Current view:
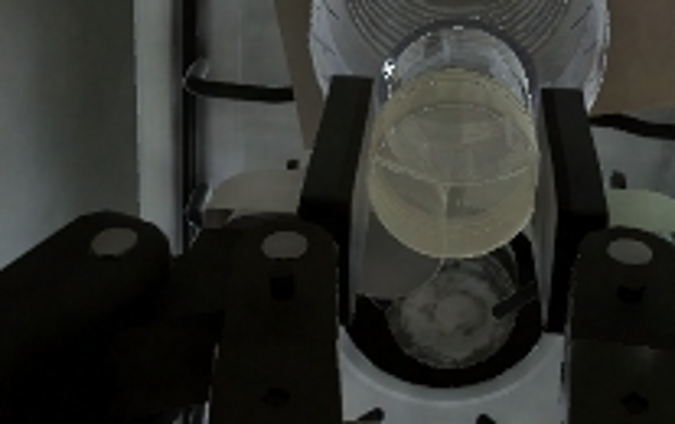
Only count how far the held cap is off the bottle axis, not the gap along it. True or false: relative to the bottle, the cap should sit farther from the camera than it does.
False
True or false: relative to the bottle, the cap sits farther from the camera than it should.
True
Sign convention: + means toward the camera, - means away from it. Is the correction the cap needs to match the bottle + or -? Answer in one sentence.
The correction is +.
